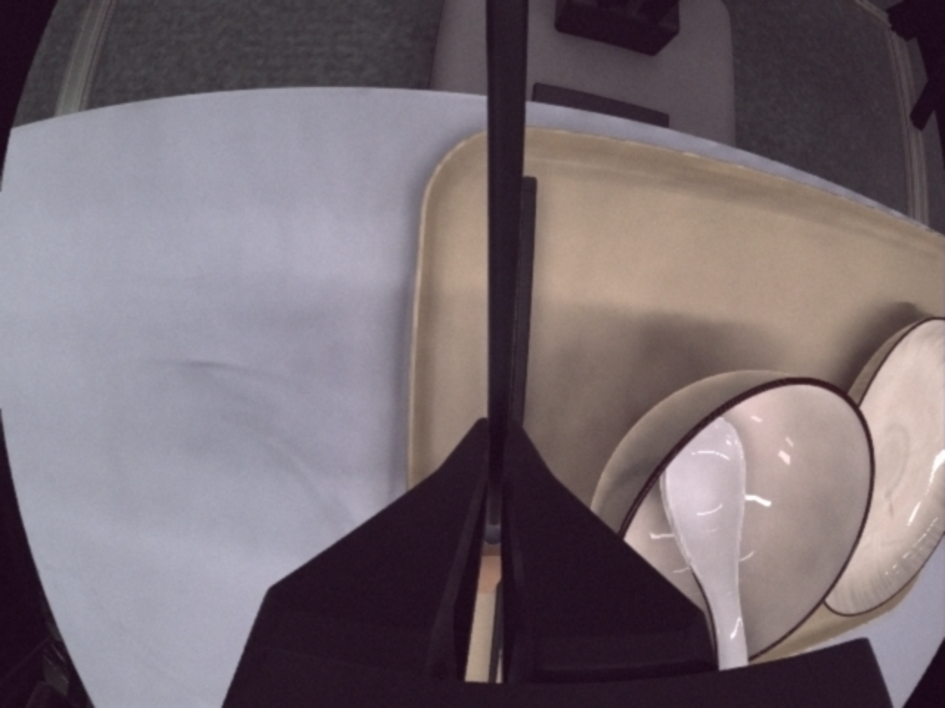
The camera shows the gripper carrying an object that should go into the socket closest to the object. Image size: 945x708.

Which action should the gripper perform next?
Swing the object's tail end 7° to the right, pivoting on its leading end. Shift the object 1 mm to the right and 3 mm further from the camera. Then push it straight in.

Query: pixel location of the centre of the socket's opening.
(492, 535)

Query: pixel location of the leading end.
(494, 520)

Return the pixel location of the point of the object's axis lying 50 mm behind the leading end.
(498, 404)

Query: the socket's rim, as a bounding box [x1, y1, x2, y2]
[482, 526, 503, 544]

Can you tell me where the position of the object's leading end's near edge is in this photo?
(492, 527)

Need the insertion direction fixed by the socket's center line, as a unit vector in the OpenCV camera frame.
[-0.10, 0.74, 0.66]

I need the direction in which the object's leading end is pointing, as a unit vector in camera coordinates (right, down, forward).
[0.02, 0.75, 0.66]

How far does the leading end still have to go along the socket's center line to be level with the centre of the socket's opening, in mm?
15 mm

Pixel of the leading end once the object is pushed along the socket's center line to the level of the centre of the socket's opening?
(487, 543)

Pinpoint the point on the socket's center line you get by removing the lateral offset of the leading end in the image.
(500, 512)
